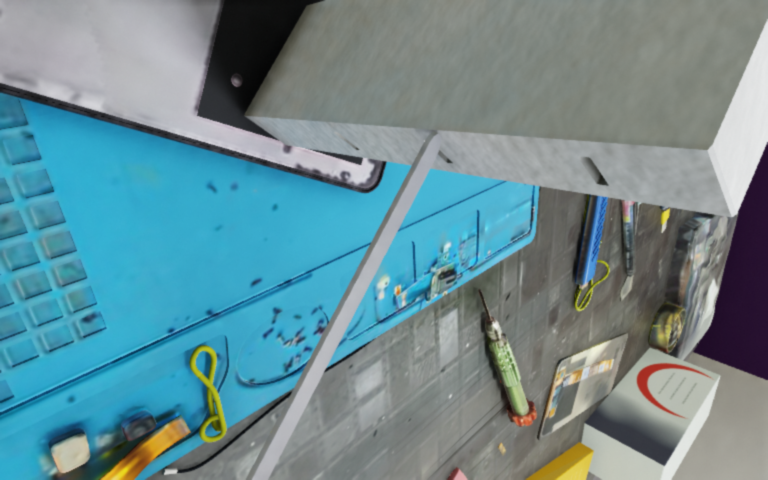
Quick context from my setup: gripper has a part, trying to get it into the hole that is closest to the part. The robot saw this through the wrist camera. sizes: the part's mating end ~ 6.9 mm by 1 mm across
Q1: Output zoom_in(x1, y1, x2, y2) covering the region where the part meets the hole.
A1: zoom_in(290, 70, 560, 340)
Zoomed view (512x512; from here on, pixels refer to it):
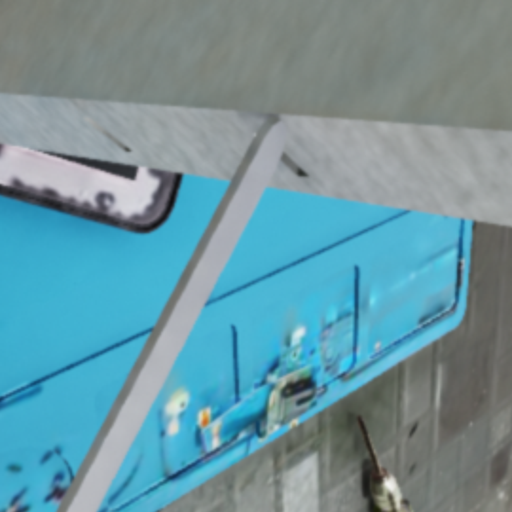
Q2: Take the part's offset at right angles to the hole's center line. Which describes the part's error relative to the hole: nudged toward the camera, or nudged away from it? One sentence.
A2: It's nudged toward the camera.
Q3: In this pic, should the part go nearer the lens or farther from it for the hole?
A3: Farther
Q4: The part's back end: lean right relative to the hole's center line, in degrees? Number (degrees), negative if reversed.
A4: 0
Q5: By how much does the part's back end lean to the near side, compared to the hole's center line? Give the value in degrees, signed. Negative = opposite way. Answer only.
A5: -1
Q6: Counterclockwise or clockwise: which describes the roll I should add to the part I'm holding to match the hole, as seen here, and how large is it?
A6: Counterclockwise, 31°.
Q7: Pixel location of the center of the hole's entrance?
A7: (282, 156)
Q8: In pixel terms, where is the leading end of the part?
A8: (281, 123)
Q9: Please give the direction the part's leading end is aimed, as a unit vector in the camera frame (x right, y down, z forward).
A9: [0.46, -0.88, 0.10]
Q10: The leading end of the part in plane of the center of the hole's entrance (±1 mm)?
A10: Yes
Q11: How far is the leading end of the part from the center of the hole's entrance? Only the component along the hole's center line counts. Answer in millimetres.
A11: 0.4 mm
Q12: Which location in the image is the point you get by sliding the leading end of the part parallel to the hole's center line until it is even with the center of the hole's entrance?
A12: (283, 119)
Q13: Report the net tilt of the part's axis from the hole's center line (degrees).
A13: 1°
